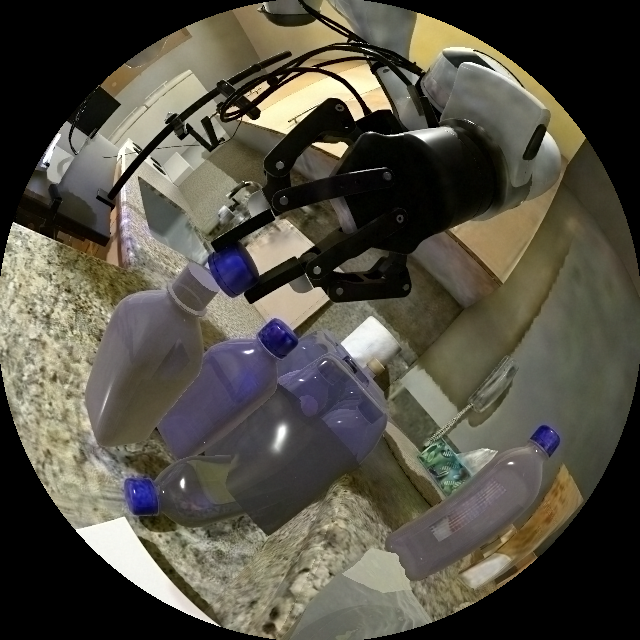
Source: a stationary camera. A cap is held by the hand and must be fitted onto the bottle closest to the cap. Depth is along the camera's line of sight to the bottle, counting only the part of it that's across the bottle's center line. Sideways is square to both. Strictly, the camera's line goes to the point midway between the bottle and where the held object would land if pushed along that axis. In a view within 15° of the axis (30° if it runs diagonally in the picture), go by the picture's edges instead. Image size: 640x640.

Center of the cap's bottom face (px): (222, 275)
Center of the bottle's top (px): (204, 276)
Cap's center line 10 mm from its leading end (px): (236, 267)
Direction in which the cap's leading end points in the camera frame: [-0.88, 0.46, 0.03]
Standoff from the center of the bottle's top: 8 mm
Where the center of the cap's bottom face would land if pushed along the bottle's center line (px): (214, 285)
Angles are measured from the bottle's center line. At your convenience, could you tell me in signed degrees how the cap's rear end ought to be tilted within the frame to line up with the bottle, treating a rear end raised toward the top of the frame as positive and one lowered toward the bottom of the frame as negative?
+14°
